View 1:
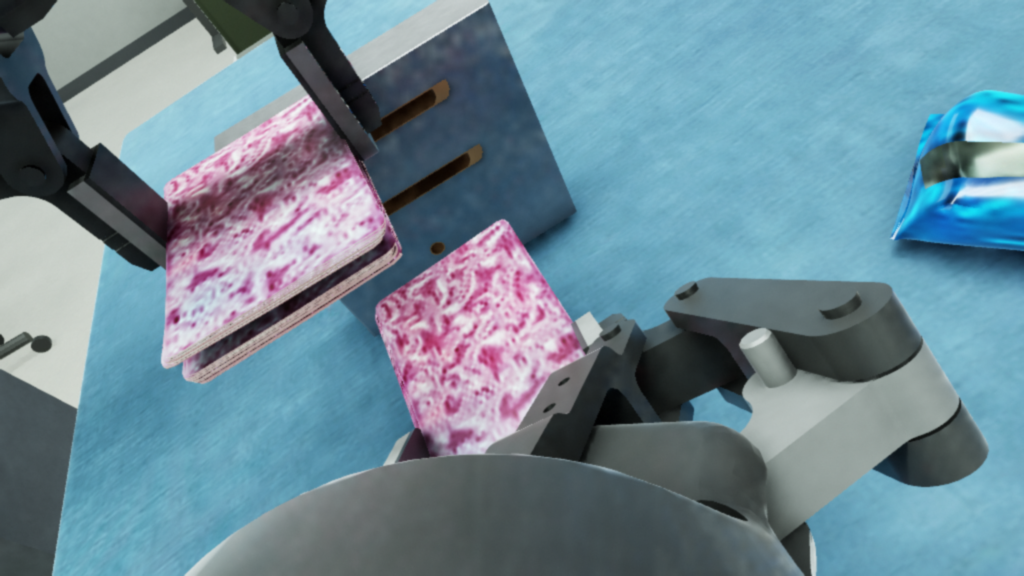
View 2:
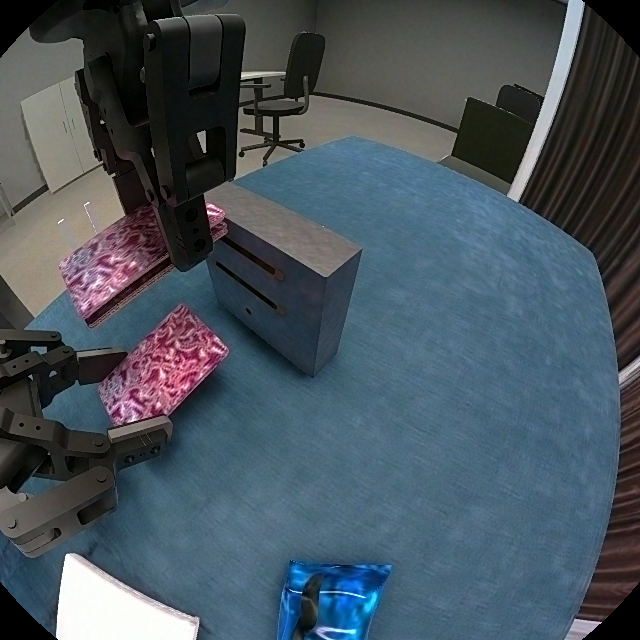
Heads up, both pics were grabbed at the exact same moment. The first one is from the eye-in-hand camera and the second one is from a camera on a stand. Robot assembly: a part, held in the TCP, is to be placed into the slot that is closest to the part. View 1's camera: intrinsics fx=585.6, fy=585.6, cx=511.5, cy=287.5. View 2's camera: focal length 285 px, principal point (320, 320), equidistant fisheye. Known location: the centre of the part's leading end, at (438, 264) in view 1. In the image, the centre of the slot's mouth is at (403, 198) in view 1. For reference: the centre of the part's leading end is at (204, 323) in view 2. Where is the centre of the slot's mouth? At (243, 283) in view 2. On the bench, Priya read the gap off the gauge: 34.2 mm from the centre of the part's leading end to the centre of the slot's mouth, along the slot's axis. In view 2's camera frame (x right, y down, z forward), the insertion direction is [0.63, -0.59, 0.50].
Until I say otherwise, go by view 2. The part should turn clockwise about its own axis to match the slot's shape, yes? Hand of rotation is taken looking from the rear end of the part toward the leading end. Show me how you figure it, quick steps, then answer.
Across its leading end, its midline runs from (182, 301) to (230, 351)
Matched to the slot, that would run from (181, 299) to (232, 352)
So it's rolled about 5° counterclockwise
Final answer: yes
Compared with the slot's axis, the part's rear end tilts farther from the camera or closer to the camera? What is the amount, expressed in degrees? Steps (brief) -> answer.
If it were straight, the part would be seen about 78° from end-on
It's seen about 87° from end-on
Its rear end leans 87 - 78 = 9° farther from the camera, so its leading end points closer to the camera
Final answer: 9° farther
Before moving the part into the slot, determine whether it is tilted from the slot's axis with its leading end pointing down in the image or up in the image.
up
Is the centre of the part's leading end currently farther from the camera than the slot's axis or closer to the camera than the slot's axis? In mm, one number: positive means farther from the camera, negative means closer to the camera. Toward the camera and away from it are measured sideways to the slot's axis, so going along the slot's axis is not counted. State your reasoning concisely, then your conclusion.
View 2: leading end at (204, 323), slot at (243, 283)
View 1: leading end at (438, 264), slot at (403, 198)
Let g be the gap along the axis, d the offset away from view 2's camera, and s the offset downward in view 2
s ≈ 5.4 mm
In view 2 it looks 34.7 mm out along the axis: 0.92 g + 0.39 d - 0.01 s = 34.7
In view 1 it looks 0.3 mm across the axis (right is positive): -0.53 d + 0.85 s = 0.3
Solving: g = 34.3 mm, d = 8.1 mm
Final answer: 8.1
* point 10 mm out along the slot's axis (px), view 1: (409, 211)
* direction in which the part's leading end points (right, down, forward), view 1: [-0.40, -0.69, 0.60]
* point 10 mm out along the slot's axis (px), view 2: (231, 291)
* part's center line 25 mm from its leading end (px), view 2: (175, 351)
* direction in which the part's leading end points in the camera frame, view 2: [0.66, -0.67, 0.35]
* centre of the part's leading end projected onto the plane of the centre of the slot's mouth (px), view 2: (244, 292)
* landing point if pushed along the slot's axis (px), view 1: (413, 217)
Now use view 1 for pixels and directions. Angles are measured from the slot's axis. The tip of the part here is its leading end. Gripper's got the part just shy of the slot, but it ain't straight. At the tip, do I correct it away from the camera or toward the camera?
Away
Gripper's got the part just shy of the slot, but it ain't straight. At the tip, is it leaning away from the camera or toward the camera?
Toward
